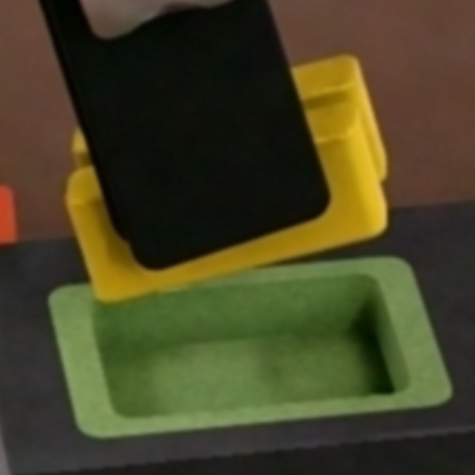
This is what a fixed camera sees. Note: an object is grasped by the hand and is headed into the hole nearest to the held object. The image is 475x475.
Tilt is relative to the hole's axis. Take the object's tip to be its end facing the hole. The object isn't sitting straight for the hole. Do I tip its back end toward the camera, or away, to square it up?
Toward

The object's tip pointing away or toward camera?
toward

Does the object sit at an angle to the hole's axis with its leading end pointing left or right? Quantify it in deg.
right, 16.3°

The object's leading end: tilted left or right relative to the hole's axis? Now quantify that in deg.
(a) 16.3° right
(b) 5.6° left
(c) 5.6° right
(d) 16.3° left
a

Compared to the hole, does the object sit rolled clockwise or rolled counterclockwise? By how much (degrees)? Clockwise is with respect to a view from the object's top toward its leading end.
clockwise, 9.3°

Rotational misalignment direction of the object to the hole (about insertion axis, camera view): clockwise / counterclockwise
clockwise

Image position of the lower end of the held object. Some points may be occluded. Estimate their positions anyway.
[244, 229]

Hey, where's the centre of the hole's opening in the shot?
[248, 344]

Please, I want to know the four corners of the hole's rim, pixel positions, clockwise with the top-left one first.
[84, 298], [375, 272], [415, 391], [114, 420]

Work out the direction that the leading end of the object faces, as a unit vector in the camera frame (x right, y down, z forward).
[0.26, 0.89, 0.37]

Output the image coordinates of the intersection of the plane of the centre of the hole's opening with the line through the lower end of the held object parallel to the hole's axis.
[243, 344]
